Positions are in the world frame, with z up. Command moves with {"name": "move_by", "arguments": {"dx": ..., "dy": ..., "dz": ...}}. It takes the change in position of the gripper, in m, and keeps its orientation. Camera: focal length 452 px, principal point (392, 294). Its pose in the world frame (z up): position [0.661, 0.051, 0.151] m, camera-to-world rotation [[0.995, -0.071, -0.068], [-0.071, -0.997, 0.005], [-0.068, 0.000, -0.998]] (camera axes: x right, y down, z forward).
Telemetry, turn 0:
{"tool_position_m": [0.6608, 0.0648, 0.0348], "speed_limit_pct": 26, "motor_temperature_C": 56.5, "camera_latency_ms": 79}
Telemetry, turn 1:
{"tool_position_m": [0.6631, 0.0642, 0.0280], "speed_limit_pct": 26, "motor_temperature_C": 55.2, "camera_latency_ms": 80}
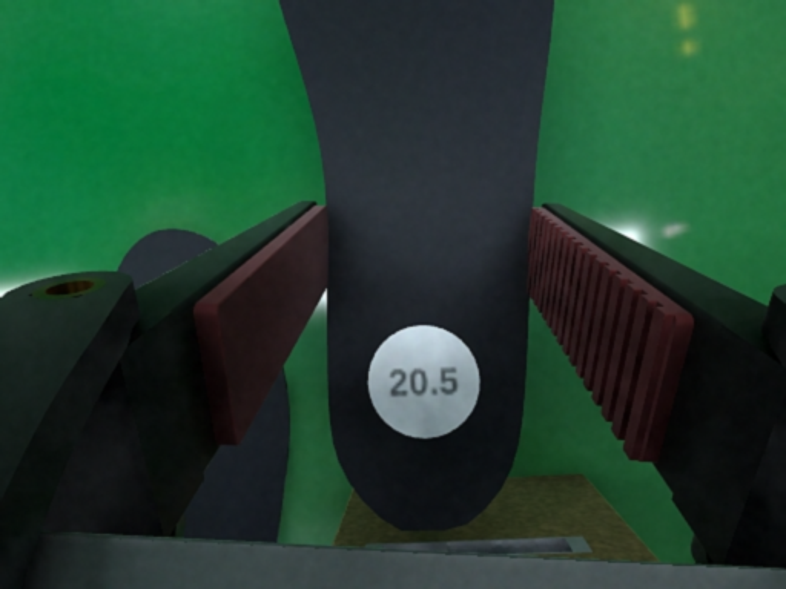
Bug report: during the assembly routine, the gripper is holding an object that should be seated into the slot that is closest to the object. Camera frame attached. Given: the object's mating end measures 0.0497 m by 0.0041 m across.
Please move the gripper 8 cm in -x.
{"name": "move_by", "arguments": {"dx": -0.0800, "dy": 0.0000, "dz": 0.0000}}
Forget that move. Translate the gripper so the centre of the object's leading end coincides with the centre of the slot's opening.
{"name": "move_by", "arguments": {"dx": 0.0115, "dy": -0.0090, "dz": -0.0050}}
